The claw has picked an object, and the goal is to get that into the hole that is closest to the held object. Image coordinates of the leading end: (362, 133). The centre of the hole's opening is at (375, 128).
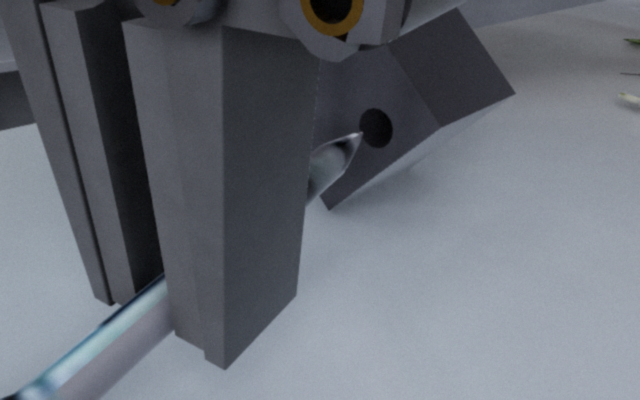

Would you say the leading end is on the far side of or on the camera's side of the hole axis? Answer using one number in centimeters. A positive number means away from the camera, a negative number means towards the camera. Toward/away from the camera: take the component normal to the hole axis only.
-0.03
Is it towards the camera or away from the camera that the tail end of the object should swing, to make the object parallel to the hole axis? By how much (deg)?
away, 4 degrees
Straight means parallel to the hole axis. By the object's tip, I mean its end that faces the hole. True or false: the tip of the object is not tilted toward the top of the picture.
False
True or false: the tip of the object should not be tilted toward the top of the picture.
True
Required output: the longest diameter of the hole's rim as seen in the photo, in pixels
41 px
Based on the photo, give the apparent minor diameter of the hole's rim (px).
32 px
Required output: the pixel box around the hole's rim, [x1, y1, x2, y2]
[359, 108, 392, 148]
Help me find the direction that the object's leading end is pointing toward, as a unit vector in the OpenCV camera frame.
[0.52, -0.49, 0.70]
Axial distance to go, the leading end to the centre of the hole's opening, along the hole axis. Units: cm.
0.73 cm
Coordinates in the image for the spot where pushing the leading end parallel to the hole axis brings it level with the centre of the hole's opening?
(376, 127)
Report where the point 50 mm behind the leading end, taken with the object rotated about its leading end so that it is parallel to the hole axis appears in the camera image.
(232, 183)
